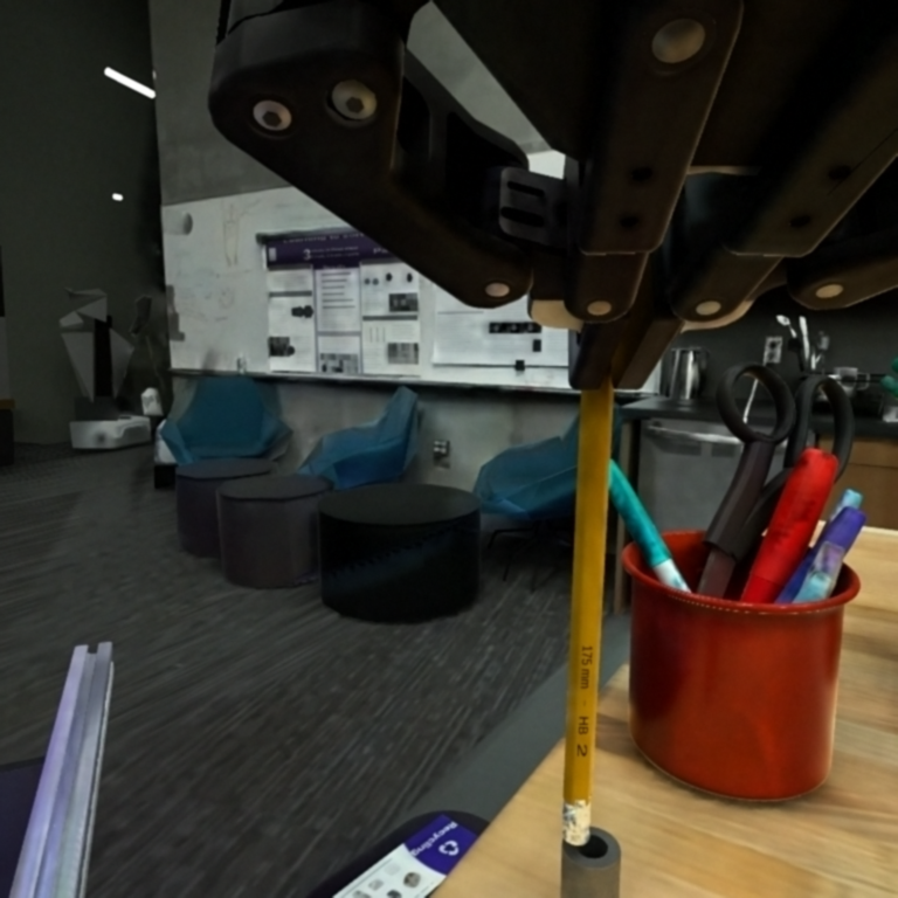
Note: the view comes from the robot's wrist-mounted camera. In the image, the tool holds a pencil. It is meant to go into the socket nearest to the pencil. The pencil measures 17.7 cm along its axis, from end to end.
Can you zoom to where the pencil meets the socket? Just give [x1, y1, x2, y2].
[490, 718, 670, 898]
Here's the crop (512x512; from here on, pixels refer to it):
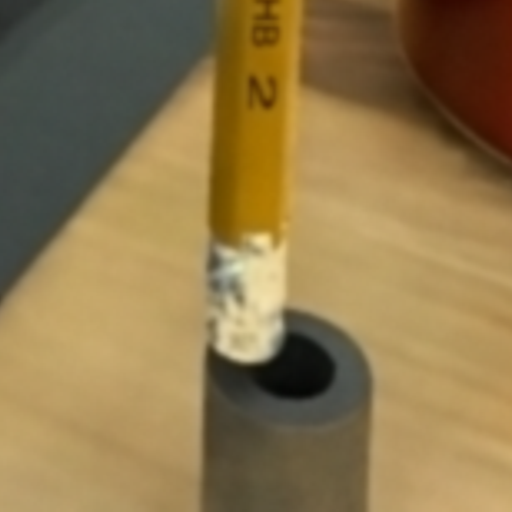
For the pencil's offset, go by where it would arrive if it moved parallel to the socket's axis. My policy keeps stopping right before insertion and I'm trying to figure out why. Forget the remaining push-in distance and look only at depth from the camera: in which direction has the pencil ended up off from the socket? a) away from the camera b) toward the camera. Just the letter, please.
b
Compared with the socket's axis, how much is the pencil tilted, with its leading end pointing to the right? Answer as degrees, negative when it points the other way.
-1
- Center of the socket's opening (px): (288, 364)
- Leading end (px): (244, 333)
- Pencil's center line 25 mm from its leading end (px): (255, 109)
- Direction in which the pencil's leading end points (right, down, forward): [0.00, 0.98, 0.20]
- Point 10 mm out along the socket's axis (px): (291, 275)
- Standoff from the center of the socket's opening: 4.0 mm
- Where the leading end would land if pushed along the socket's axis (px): (243, 370)
